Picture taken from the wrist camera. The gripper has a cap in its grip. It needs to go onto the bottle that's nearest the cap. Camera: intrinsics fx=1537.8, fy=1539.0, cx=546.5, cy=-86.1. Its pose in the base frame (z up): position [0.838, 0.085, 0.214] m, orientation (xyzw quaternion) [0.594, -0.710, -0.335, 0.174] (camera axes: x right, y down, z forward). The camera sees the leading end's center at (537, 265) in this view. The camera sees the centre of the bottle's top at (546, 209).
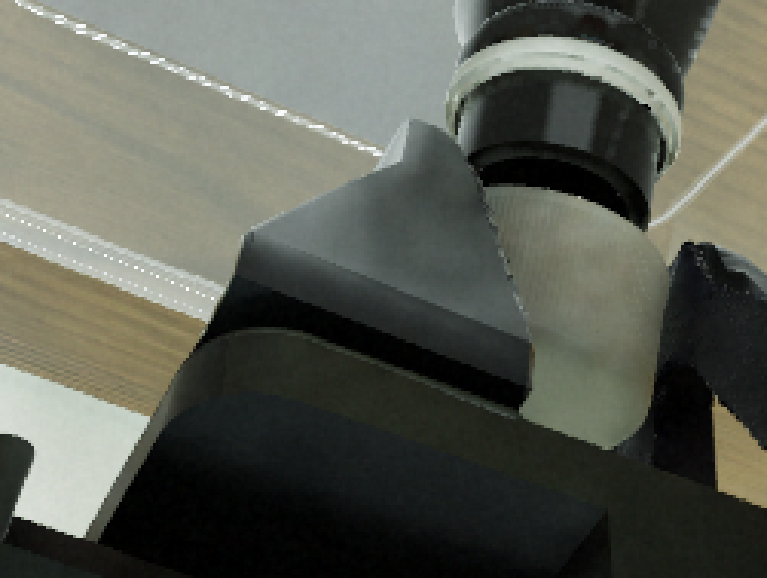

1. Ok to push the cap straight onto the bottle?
No. Shift the cap 2.9 mm further from the camera. Then slide it straight on.

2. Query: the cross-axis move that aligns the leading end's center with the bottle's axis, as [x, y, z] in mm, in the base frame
[-2.7, 1.1, 0.0]

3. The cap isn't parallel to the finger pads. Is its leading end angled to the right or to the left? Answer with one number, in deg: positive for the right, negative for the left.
-0.2

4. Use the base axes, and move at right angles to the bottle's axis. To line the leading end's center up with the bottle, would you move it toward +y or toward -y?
+y

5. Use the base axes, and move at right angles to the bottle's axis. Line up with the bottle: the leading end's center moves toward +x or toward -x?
-x

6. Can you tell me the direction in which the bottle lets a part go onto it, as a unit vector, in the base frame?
[0.00, 0.00, -1.00]

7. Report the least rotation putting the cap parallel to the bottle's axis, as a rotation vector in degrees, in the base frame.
[1, 0, 0]
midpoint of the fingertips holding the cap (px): (546, 213)
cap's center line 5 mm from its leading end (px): (529, 304)
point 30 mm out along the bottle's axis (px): (502, 448)
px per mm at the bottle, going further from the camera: 5.0
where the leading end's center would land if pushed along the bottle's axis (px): (550, 195)
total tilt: 0.9°
